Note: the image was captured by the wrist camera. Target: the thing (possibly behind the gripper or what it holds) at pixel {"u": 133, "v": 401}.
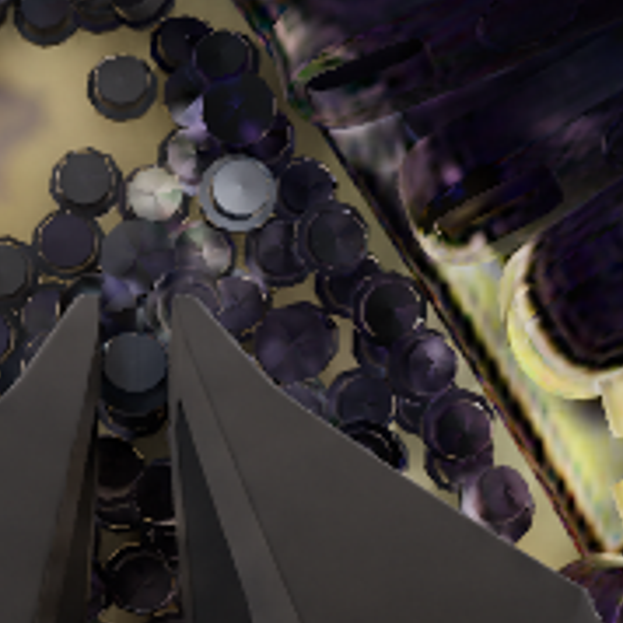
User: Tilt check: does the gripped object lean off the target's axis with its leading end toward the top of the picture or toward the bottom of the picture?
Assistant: down

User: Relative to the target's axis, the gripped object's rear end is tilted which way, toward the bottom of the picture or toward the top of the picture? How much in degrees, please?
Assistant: up, 21 deg

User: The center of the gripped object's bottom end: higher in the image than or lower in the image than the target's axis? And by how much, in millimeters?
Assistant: higher, 4 mm

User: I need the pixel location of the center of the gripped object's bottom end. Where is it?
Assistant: [133, 375]

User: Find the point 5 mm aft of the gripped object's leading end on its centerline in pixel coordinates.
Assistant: [135, 362]

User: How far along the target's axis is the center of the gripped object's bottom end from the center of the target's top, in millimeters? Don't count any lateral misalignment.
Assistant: Can't tell exactly when looking along the axis: about 0 to 13 mm. A look from the side would help.

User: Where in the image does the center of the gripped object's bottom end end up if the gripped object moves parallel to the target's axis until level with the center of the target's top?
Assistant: [134, 376]

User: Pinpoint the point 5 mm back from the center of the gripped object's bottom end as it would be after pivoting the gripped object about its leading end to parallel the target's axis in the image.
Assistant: [133, 374]

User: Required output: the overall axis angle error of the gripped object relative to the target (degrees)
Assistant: 21 deg
